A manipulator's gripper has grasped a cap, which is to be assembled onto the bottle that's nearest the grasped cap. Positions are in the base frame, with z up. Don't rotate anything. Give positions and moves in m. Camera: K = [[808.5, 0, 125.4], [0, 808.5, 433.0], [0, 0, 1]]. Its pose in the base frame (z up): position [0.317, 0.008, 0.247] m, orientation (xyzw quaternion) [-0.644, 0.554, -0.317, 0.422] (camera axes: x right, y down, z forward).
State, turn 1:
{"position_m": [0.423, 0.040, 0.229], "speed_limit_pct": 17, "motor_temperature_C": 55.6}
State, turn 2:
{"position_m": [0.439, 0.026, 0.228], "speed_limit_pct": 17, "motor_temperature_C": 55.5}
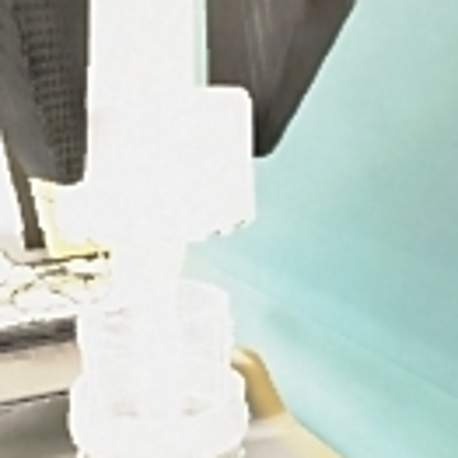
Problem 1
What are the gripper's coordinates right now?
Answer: [0.439, 0.026, 0.228]

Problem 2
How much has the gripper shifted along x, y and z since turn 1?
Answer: [0.016, -0.014, -0.001]

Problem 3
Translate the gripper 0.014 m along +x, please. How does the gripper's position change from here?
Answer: [0.014, 0.000, 0.000]
